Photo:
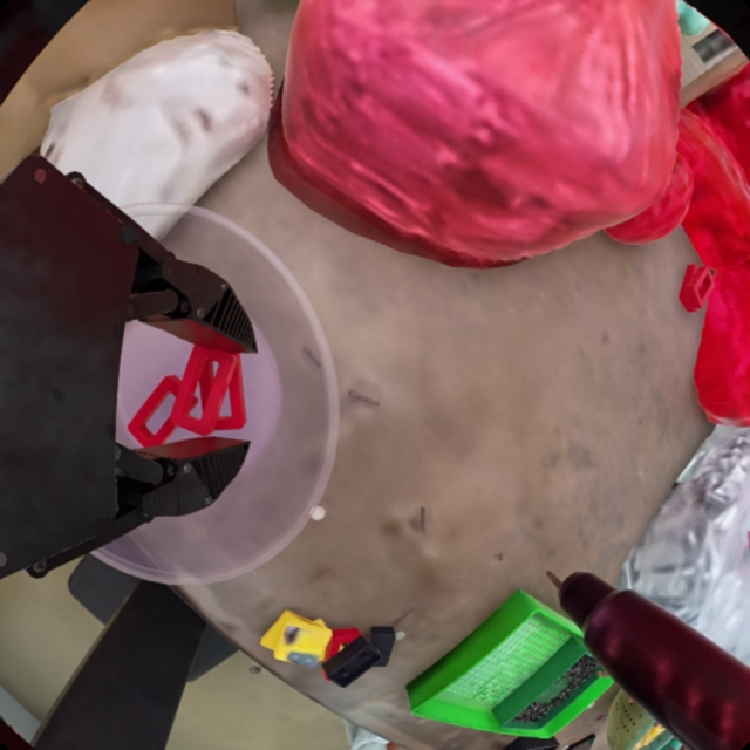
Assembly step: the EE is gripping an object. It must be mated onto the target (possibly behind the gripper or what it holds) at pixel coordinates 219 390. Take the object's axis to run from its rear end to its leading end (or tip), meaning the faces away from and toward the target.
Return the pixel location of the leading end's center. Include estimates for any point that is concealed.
x=205, y=389

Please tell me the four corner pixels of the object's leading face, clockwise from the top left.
x=201, y=343, x=239, y=357, x=212, y=436, x=175, y=421

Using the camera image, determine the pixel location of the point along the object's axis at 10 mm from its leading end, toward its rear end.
x=200, y=388

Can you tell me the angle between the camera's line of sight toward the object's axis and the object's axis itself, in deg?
17°

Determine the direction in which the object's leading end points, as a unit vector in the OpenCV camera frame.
[-0.17, 0.08, 0.98]

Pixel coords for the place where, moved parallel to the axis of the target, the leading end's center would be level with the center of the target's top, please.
x=207, y=389

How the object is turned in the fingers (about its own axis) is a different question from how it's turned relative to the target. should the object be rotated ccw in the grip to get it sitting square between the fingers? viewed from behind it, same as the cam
yes

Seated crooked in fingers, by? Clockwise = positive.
+15°

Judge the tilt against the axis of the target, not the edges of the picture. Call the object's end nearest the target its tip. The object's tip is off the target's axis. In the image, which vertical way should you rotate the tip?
Up

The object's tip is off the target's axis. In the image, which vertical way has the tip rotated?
Down

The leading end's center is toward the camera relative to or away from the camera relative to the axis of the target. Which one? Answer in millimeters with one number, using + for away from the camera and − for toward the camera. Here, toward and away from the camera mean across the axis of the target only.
+6

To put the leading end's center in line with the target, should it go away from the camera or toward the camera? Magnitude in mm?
Toward, 6 mm

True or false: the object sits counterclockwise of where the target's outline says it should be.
False.

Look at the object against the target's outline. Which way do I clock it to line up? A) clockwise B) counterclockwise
B

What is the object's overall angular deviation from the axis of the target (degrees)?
8°
